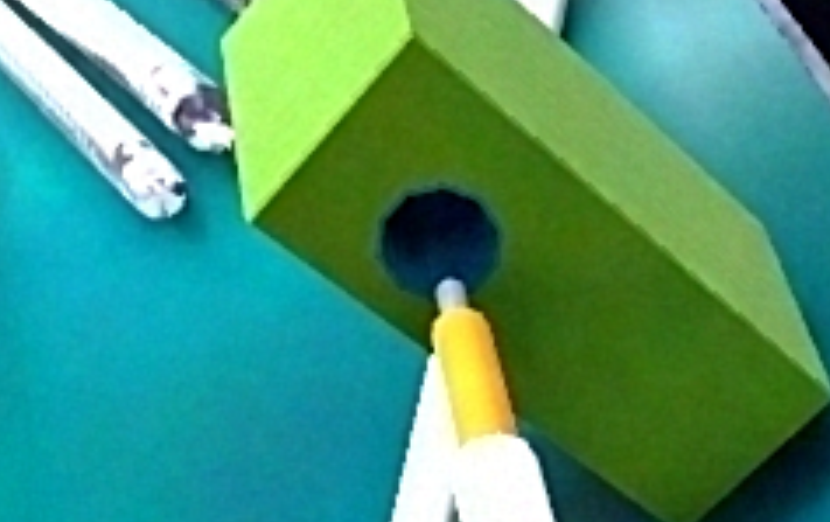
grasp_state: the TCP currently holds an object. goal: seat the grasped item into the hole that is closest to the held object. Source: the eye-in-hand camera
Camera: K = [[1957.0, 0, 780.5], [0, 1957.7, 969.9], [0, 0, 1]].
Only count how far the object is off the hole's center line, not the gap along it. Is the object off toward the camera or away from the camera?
away from the camera

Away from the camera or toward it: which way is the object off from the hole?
away

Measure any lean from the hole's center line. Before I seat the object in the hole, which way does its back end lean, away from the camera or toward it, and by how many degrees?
Away from the camera, by 4 degrees.

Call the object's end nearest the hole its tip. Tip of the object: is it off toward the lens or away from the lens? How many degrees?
Toward the lens, 4°
